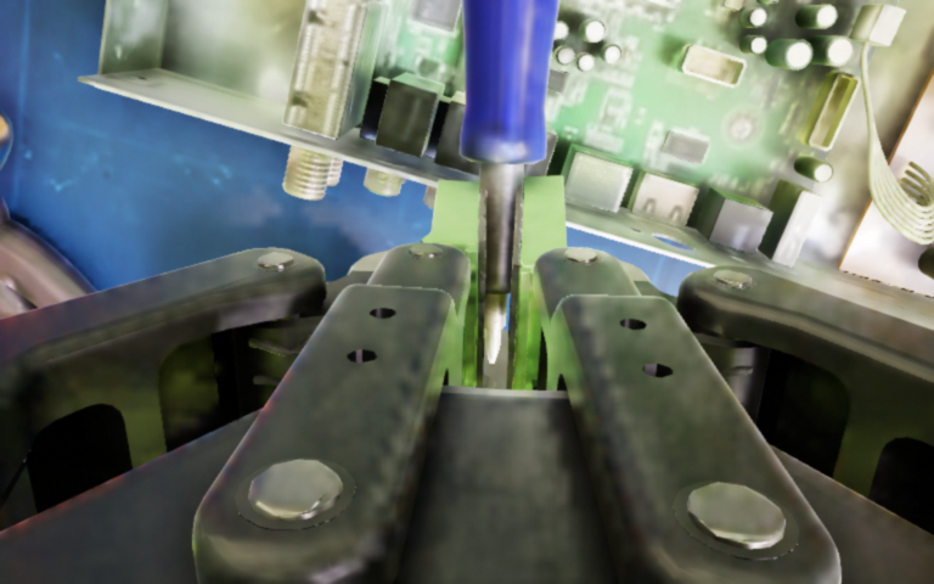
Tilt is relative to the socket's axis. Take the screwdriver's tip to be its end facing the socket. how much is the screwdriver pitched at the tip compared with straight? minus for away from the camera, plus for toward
+7°
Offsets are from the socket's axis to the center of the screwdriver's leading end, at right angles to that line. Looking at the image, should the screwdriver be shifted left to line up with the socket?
Yes
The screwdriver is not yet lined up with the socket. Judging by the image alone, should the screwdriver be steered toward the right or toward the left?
Toward the left
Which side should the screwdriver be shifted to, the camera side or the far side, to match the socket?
The far side, 0.8 mm.
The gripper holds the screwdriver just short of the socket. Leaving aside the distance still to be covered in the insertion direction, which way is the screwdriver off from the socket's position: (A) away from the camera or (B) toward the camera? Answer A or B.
B
